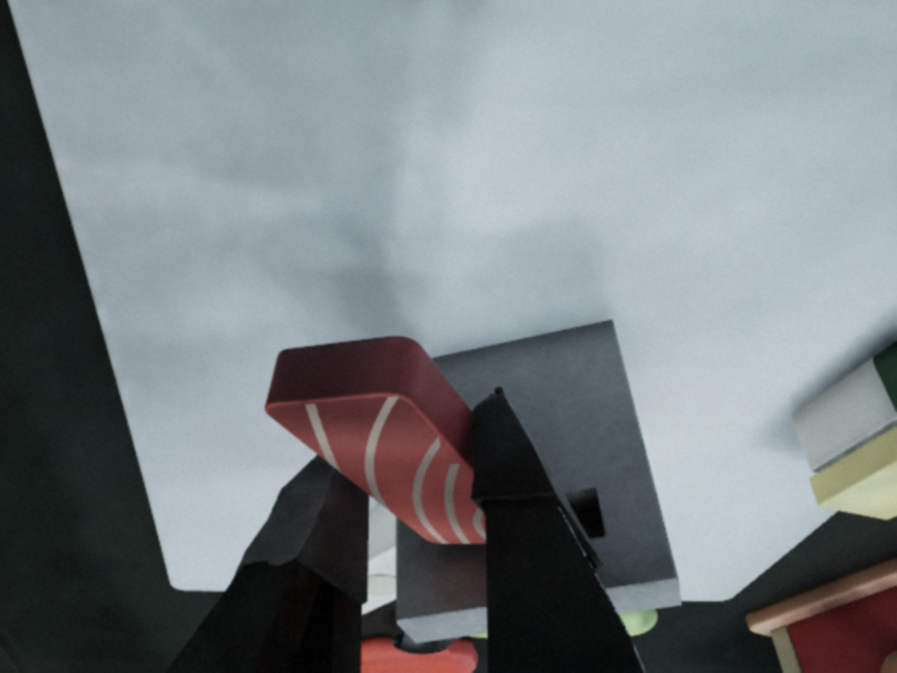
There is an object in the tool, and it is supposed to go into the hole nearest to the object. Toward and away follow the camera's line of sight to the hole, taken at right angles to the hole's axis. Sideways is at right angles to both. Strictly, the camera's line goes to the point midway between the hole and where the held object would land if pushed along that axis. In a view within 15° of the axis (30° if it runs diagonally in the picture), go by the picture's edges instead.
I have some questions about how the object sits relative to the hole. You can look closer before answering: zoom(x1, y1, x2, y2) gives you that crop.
zoom(250, 203, 720, 673)
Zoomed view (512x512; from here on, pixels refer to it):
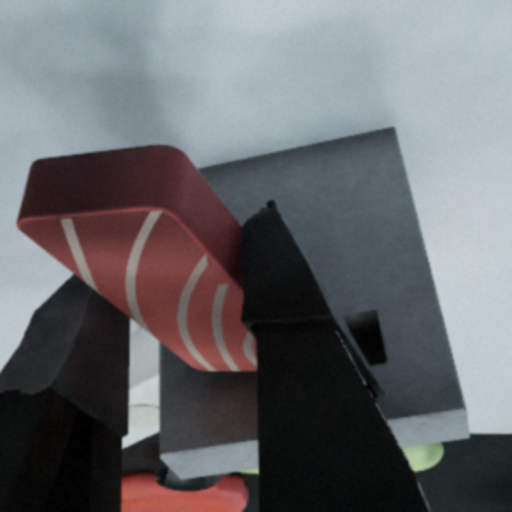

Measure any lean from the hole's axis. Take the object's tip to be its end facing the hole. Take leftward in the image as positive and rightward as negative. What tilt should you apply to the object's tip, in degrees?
7°

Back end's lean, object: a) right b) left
b

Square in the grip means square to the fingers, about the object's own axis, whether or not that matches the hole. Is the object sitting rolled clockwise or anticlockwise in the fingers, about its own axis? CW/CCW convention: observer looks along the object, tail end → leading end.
Clockwise

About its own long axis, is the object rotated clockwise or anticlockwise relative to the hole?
Clockwise

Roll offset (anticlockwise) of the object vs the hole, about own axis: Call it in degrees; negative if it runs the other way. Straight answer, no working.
-11

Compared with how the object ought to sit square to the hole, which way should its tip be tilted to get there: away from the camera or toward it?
Toward it

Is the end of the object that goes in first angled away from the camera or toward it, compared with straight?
away
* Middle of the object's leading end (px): [256, 347]
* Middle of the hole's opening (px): [317, 346]
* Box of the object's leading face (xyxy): [200, 321, 312, 372]
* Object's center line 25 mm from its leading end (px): [214, 306]
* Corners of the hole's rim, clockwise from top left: [252, 331], [376, 309], [387, 362], [257, 383]
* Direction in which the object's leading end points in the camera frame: [0.36, 0.51, 0.78]
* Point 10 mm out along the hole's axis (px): [309, 325]
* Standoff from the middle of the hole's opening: 5 mm
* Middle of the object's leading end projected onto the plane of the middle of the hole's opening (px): [260, 356]
